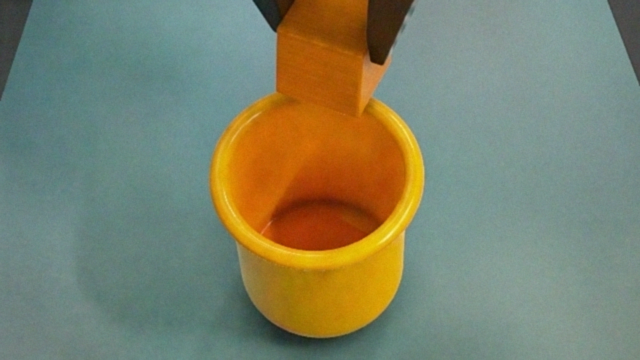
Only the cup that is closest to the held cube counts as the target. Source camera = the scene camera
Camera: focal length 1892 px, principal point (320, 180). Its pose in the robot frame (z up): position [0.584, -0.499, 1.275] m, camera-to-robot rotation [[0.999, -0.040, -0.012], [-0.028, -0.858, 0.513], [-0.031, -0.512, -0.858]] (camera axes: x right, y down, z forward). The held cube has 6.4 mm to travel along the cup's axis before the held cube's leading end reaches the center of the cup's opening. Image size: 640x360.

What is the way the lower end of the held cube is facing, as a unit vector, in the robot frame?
[-0.07, -0.18, -0.98]

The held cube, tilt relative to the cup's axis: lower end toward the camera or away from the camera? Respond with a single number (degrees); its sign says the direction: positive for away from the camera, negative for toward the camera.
-10

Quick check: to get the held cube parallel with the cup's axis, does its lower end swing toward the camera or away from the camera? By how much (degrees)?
Away, 10 degrees

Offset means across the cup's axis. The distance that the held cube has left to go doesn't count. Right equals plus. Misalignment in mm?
6.3 mm

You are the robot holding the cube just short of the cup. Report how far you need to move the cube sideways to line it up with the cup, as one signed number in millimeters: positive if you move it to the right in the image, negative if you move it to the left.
-6.3 mm

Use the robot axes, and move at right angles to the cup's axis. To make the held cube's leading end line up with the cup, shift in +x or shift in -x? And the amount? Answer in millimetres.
-x, 5.8 mm

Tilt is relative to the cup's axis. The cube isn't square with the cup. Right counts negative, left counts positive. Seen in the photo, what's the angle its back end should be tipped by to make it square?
4°

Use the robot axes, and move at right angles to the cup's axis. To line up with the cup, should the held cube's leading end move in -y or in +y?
-y

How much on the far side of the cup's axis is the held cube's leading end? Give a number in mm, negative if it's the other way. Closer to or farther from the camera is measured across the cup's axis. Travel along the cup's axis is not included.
26.9

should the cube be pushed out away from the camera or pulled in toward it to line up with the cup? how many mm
pulled in toward the camera, 26.9 mm

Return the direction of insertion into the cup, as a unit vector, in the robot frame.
[0.00, 0.00, -1.00]

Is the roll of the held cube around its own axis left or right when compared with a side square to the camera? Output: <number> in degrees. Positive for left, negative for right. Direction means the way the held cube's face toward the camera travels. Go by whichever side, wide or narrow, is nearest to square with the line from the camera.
20

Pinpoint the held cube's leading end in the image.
(333, 77)

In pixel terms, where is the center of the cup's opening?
(316, 171)

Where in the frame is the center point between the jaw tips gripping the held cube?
(329, 40)

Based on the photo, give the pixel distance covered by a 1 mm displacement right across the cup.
3.6

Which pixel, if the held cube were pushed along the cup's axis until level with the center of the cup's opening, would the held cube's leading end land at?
(334, 89)

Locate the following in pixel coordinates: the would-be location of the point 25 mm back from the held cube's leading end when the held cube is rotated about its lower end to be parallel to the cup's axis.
(331, 26)
